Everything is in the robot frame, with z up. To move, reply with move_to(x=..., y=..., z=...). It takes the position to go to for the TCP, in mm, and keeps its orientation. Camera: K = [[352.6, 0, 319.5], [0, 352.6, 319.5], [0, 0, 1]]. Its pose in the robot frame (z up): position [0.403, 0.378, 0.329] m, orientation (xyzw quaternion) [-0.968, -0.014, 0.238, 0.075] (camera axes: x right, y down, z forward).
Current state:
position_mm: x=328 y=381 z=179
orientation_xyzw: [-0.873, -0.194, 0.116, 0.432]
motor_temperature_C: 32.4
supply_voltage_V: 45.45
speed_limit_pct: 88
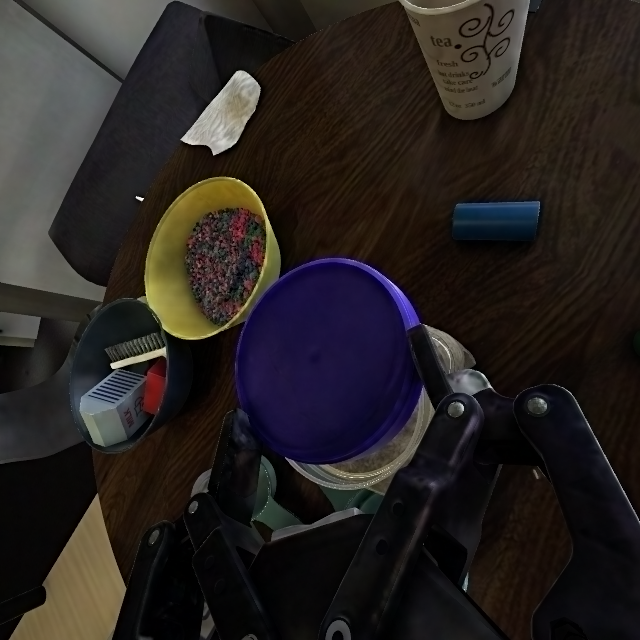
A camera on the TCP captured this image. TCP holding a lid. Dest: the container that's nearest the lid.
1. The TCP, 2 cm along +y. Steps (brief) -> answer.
Now at x=328 y=381 z=179
Move by x=0 y=20 z=0
x: 328 + 0 = 328
y: 381 + 20 = 401
z: 179 + 0 = 179
Final answer: move_to(x=328, y=401, z=179)
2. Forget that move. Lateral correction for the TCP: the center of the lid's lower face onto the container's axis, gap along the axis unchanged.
move_to(x=328, y=363, z=179)
